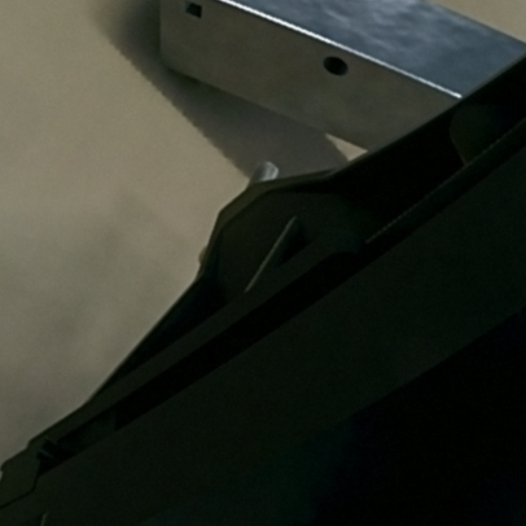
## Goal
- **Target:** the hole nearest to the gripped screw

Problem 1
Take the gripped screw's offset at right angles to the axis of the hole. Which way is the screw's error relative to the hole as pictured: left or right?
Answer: Left
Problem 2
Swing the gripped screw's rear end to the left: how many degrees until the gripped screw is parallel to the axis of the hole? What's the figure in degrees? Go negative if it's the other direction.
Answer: -1
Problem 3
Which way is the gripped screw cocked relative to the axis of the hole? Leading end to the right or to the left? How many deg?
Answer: right, 1 deg
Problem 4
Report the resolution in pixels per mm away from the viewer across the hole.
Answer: 2.5
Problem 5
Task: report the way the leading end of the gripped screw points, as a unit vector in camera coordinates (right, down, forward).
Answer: [0.43, -0.75, 0.50]
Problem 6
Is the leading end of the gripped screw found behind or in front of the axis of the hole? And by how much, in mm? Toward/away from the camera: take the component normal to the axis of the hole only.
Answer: behind, 4.3 mm
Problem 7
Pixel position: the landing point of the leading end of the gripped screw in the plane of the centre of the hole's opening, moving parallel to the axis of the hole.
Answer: [316, 68]
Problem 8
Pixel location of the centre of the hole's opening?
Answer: [335, 66]
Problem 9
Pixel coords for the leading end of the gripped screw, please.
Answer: [269, 166]
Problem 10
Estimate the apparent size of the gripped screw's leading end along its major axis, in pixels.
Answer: 23 px
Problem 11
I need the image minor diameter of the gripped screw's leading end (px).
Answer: 11 px
